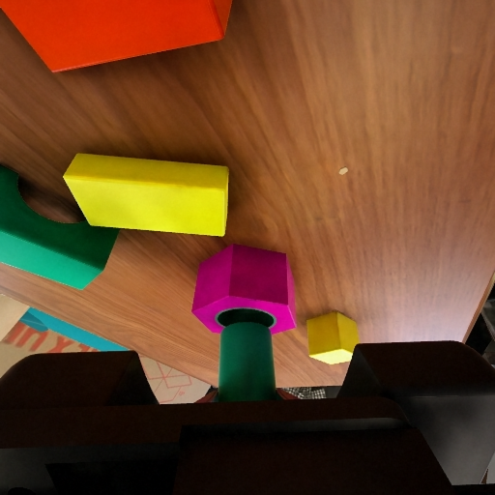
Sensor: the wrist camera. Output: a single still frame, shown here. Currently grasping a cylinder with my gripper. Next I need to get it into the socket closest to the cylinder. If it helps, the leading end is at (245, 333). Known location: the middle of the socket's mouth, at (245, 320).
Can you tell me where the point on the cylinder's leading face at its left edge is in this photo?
(220, 333)

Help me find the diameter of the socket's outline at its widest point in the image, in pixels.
56 px

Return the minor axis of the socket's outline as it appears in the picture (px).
22 px

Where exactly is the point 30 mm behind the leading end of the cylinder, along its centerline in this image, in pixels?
(246, 387)

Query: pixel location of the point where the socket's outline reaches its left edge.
(217, 319)

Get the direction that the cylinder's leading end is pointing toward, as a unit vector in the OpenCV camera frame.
[-0.02, -0.74, 0.67]

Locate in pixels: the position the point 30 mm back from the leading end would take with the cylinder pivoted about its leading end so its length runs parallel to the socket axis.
(243, 389)

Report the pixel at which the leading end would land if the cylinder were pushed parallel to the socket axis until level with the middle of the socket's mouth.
(246, 326)

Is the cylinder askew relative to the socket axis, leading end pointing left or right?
Left

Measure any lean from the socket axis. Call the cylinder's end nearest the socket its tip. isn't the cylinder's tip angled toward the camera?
no

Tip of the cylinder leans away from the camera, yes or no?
Yes

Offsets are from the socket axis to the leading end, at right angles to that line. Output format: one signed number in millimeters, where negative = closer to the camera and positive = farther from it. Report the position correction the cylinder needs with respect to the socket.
-9

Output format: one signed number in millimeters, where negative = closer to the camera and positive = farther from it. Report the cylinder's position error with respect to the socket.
9

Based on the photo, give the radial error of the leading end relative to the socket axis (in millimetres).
9 mm
